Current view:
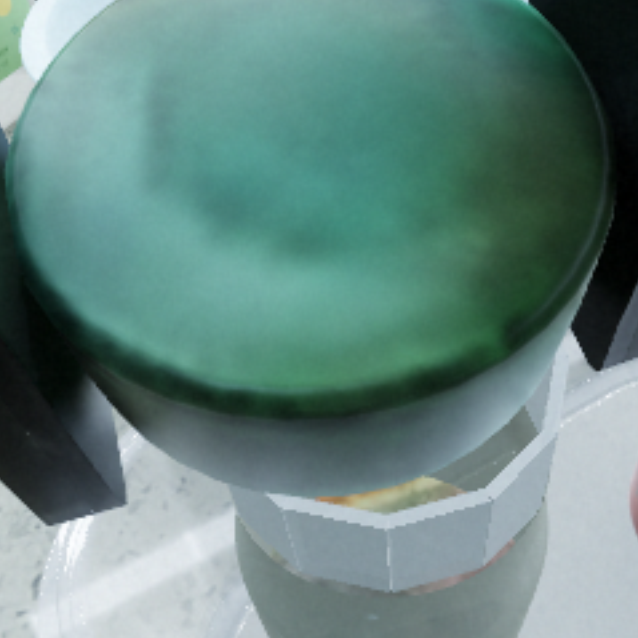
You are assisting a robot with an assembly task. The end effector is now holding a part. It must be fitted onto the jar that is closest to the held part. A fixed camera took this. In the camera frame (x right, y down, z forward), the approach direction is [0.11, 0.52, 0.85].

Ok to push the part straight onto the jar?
No. Tilt the part's tail end 2° left and 15° away from the camera, pivoting on its lower end. Move the part 4 mm right and 1 mm away from the camera. Then push it straight on.
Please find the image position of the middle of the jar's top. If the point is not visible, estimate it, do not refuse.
x=383, y=362
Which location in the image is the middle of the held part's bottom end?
x=319, y=250
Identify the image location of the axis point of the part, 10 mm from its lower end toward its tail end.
x=313, y=176
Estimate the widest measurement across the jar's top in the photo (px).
369
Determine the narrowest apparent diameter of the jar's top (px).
287
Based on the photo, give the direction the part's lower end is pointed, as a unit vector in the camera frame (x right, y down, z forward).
[0.06, 0.28, 0.96]
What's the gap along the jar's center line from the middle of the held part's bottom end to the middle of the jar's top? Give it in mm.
17 mm
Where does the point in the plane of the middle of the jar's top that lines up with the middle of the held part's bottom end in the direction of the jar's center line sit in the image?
x=338, y=377
